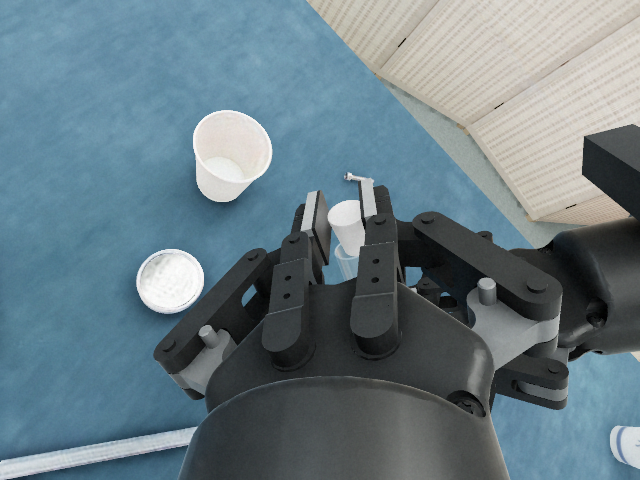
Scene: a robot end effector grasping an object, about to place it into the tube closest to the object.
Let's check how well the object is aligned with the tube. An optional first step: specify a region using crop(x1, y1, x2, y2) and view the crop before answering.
crop(310, 190, 420, 300)
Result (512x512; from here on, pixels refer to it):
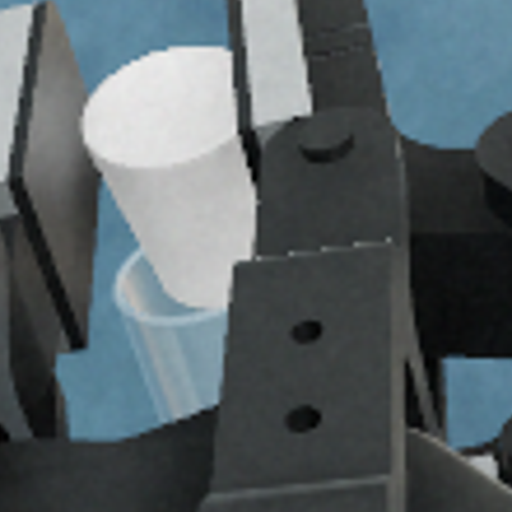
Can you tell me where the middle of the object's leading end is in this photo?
(223, 267)
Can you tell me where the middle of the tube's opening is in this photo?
(192, 267)
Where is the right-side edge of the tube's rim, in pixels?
(263, 244)
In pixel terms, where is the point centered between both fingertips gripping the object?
(160, 81)
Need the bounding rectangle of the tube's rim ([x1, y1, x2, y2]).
[121, 223, 263, 314]
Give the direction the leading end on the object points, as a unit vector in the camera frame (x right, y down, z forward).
[0.29, 0.71, 0.64]
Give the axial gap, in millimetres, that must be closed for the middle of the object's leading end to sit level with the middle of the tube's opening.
4.0 mm
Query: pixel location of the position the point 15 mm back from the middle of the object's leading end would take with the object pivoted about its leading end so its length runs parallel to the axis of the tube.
(190, 165)
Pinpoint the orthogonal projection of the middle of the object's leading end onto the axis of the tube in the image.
(183, 242)
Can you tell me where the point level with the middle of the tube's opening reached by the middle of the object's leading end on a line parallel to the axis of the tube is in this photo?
(231, 293)
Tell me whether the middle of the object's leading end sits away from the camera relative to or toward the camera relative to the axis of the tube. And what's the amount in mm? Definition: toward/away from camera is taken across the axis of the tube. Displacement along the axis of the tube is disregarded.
8.1 mm toward
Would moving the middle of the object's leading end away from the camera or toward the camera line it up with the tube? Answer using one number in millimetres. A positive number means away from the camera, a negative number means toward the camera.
8.1
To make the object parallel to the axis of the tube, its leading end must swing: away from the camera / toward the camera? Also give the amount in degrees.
9° toward
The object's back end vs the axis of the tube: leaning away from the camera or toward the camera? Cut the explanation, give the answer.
toward
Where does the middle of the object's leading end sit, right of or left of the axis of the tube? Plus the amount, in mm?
3.7 mm right
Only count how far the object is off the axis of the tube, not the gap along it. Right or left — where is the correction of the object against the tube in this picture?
Left
